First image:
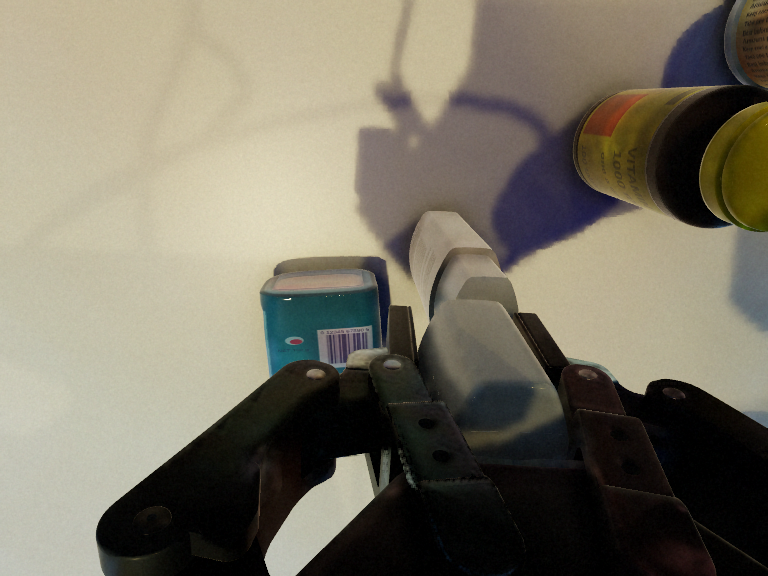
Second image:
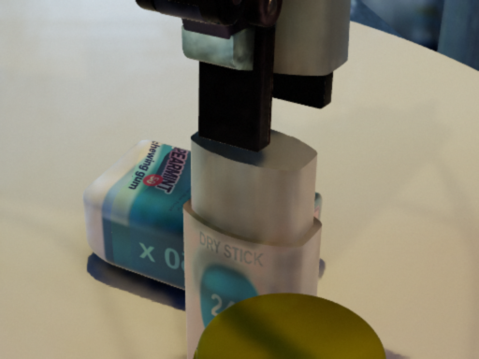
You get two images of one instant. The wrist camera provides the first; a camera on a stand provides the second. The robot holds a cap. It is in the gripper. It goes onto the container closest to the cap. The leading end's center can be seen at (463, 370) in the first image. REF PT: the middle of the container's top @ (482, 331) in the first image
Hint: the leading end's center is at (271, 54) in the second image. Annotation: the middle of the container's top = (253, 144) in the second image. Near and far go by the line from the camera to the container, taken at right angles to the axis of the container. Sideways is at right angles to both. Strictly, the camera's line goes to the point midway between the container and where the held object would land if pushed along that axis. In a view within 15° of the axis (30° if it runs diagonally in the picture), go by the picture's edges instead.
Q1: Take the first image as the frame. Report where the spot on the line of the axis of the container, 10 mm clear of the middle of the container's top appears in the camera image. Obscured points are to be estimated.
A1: (489, 345)
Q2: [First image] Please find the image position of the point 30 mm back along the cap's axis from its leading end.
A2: (487, 436)
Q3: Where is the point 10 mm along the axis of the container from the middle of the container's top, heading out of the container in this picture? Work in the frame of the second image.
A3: (253, 115)
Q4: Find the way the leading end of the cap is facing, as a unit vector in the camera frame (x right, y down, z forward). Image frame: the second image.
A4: [0.00, 0.87, 0.49]
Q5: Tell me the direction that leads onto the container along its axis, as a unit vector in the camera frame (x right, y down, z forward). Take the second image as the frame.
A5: [-0.01, 0.87, 0.50]
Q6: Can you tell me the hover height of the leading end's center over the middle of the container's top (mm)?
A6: 25.9 mm
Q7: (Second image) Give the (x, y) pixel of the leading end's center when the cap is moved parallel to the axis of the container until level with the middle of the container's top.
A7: (269, 129)
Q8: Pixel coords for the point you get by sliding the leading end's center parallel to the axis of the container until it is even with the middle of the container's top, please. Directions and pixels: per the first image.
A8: (448, 333)
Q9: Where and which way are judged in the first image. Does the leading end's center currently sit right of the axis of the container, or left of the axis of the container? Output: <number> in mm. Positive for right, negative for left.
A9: -10.6
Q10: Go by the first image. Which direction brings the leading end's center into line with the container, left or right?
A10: Right
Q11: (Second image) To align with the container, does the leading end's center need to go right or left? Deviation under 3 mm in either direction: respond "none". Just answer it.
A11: Left
